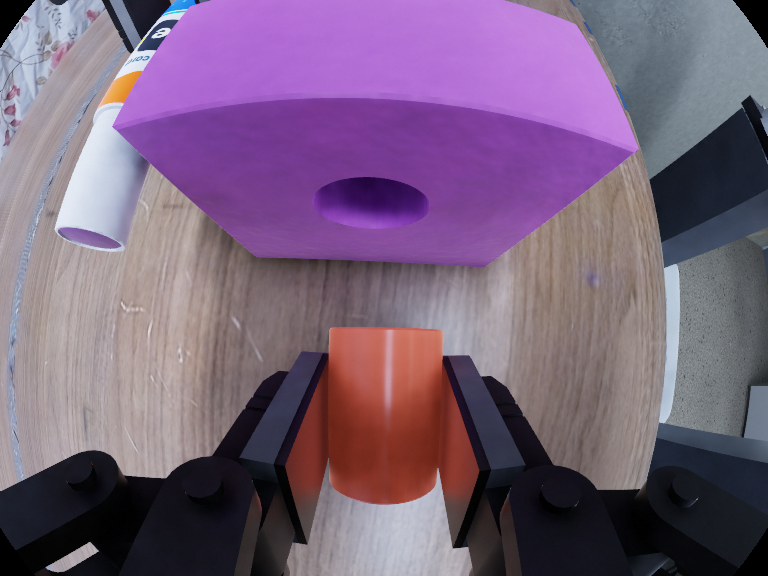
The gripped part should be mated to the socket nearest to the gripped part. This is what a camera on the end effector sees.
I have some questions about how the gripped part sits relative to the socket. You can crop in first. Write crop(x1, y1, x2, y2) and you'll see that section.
crop(210, 60, 640, 490)
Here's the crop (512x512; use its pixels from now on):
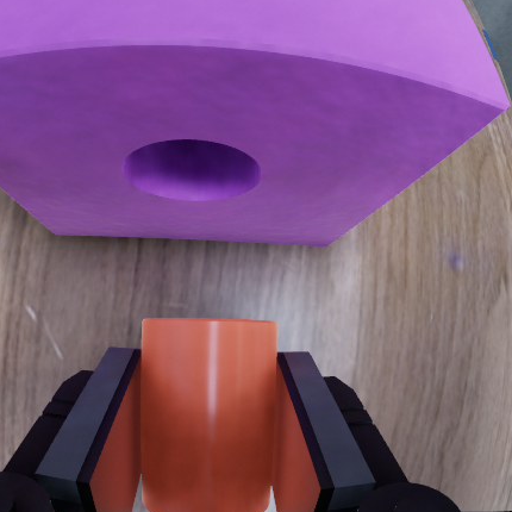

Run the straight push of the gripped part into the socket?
Not yet. Move the gripped part 4.8 mm left and 3.1 mm to the far side. Then slide it straight in.
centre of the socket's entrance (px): [191, 175]
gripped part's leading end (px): [209, 321]
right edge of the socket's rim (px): [261, 178]
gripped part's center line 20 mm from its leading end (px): [207, 426]
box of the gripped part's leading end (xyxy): [142, 318, 277, 323]
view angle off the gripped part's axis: 88°
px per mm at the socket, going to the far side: 2.0
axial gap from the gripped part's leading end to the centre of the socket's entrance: 30.7 mm
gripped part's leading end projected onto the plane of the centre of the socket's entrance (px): [214, 169]
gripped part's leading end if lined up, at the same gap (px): [184, 321]
